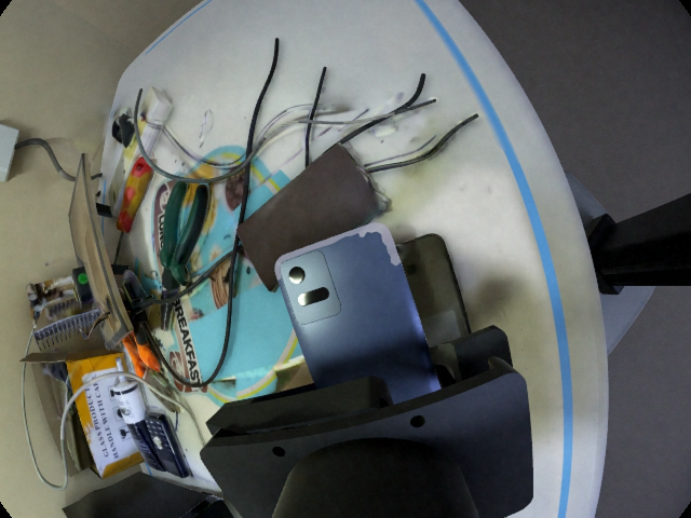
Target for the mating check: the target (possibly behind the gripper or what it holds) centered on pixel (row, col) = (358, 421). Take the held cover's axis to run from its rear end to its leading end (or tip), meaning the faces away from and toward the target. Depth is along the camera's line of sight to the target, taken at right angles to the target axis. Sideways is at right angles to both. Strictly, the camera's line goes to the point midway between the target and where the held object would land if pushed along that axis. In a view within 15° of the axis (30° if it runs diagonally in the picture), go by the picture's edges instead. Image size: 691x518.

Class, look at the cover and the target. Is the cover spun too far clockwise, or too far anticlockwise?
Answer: anticlockwise
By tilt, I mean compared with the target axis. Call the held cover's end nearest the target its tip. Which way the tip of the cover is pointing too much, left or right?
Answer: It points too much to the left.
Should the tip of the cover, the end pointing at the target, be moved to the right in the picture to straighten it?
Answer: Yes
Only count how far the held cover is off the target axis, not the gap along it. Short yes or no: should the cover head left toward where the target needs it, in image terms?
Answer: No
